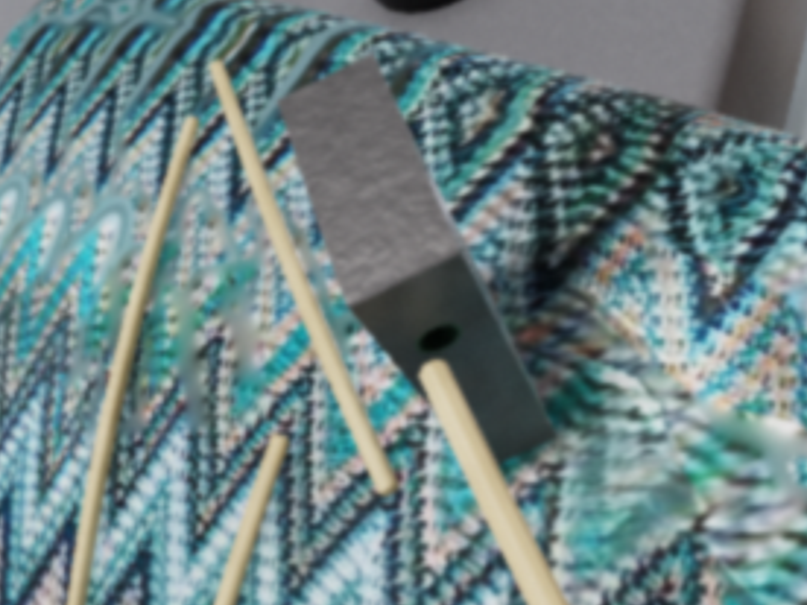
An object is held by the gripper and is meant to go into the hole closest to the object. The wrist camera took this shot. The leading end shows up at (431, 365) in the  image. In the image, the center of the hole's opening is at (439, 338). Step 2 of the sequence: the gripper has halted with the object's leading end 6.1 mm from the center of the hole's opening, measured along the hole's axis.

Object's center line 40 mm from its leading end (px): (520, 550)
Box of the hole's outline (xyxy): [418, 325, 459, 351]
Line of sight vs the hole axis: 61°
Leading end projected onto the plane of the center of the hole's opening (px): (420, 340)
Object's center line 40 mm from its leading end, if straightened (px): (512, 552)

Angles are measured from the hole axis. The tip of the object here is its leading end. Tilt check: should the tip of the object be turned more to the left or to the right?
right

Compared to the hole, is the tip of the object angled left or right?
Left.

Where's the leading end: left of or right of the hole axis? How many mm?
Left, 3.4 mm

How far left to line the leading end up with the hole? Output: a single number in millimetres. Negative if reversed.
-3.4

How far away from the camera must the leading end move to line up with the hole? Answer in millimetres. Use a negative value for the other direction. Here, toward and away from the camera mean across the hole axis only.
2.2

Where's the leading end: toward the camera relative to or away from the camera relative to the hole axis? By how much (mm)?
Toward, 2.2 mm
